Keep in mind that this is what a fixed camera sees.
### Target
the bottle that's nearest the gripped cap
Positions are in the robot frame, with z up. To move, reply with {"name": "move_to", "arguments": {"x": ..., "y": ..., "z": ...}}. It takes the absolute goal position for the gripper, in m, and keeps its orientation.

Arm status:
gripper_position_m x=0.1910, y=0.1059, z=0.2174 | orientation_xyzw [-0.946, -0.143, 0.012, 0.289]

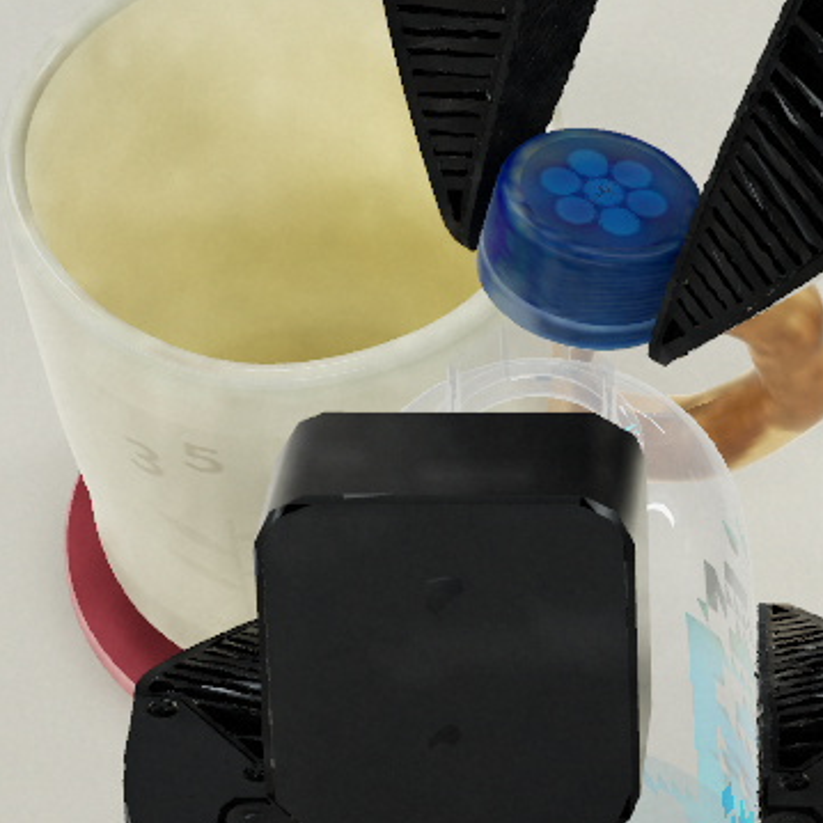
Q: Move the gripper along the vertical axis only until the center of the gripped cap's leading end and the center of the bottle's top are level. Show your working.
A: Now at x=0.1910, y=0.1059, z=0.2174
Move by x=0.0000, y=0.0000, z=-0.0130
x: 0.1910 + 0.0000 = 0.1910
y: 0.1059 + 0.0000 = 0.1059
z: 0.2174 - 0.0130 = 0.2044
Answer: {"name": "move_to", "arguments": {"x": 0.1910, "y": 0.1059, "z": 0.2044}}
